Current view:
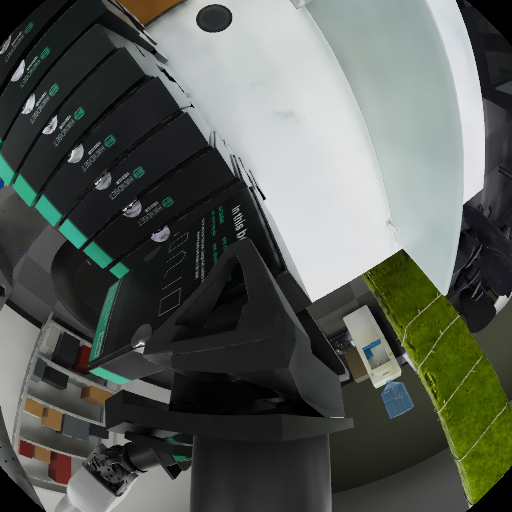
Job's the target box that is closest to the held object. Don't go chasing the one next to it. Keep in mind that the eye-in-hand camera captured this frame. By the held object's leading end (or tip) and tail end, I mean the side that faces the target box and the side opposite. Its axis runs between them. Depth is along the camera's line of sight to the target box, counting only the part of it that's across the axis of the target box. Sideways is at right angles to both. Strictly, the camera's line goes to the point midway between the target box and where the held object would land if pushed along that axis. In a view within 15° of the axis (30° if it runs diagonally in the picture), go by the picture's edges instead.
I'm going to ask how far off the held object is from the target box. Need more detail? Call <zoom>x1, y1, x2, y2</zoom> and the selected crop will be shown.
<zoom>20, 110, 320, 410</zoom>
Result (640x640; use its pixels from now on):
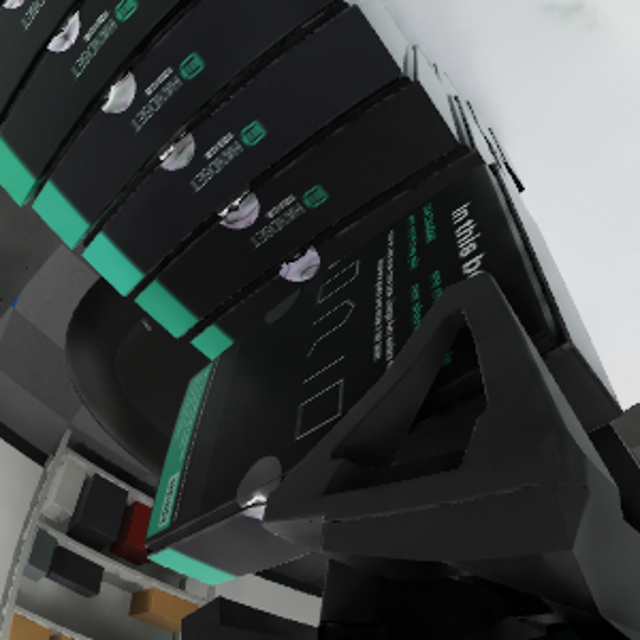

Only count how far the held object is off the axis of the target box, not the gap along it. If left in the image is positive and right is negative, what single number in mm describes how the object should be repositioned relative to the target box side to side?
+7.2 mm

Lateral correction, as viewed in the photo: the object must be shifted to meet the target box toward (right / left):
Left

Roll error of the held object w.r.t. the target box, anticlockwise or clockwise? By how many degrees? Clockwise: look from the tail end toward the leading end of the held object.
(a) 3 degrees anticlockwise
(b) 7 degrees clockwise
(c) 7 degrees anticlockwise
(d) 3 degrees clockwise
a

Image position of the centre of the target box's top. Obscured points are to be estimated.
(325, 278)

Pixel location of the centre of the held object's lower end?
(334, 309)

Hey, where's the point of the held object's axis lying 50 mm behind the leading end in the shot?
(325, 388)

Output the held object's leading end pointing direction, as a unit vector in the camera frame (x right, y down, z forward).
[-0.18, -0.63, 0.76]

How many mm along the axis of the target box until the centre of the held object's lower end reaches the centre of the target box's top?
25.5 mm

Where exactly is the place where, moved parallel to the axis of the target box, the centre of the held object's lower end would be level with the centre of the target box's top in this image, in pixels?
(339, 278)

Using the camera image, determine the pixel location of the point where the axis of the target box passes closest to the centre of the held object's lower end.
(319, 310)

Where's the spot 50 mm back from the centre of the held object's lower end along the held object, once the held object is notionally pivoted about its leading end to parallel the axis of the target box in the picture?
(323, 388)
